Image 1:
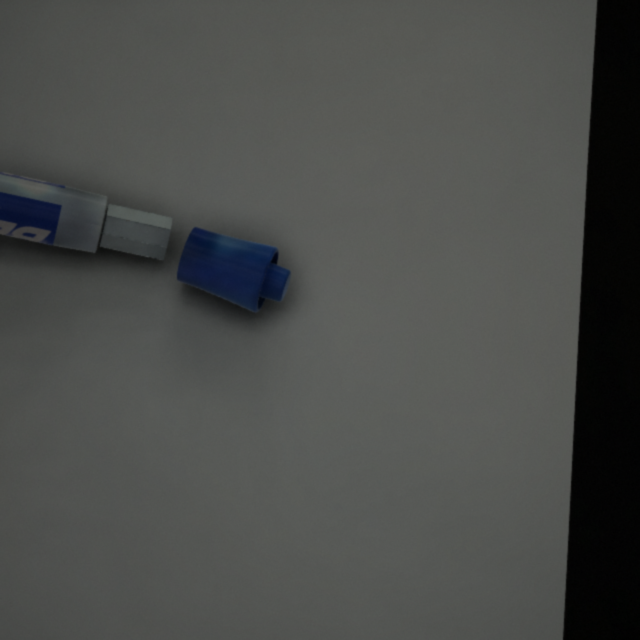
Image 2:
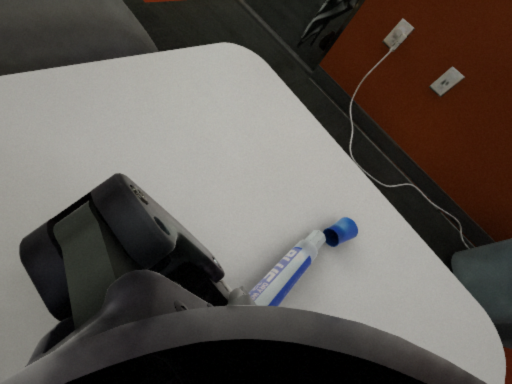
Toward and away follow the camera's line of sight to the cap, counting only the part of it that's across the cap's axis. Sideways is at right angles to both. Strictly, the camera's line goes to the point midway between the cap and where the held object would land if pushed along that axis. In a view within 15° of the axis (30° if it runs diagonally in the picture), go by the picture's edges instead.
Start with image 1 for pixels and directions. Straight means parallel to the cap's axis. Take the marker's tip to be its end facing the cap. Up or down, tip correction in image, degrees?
Down 6°
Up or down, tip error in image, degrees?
Up 6°
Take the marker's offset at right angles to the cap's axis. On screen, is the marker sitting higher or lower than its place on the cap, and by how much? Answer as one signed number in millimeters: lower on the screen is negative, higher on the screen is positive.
+2 mm
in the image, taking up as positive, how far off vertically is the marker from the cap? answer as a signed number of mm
+2 mm
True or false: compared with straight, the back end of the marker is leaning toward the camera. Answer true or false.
true
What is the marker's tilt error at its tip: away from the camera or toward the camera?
The tip is off by 14° away from the camera.
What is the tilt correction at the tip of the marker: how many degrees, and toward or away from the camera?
14° toward the camera
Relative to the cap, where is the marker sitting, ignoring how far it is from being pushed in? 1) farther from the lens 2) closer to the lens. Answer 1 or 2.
1
